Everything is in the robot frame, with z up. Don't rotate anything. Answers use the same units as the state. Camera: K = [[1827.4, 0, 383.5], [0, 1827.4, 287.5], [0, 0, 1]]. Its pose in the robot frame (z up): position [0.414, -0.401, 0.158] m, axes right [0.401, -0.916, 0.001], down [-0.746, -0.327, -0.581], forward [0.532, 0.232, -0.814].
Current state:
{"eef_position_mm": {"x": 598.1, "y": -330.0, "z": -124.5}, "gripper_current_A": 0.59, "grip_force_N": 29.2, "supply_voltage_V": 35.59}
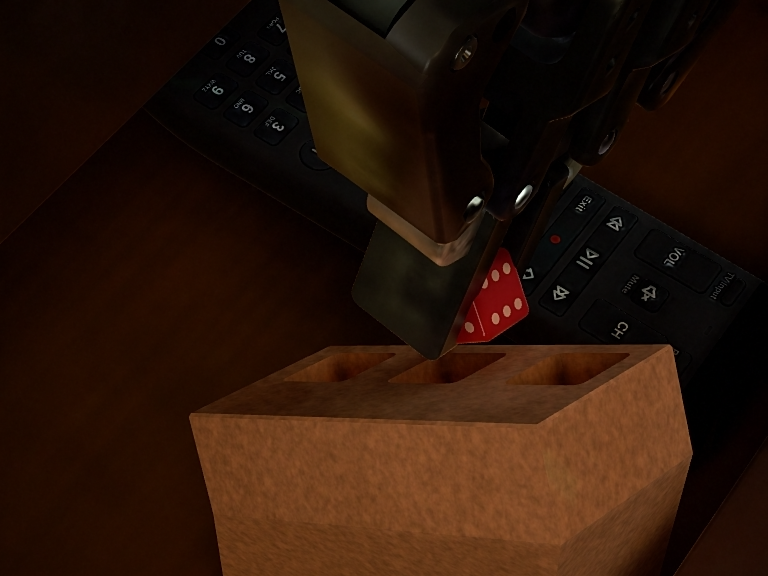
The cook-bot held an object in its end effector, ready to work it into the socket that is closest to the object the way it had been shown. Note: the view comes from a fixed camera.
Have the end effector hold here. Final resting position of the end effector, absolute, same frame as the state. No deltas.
{"x": 598.1, "y": -330.0, "z": -124.5}
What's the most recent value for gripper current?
0.59 A
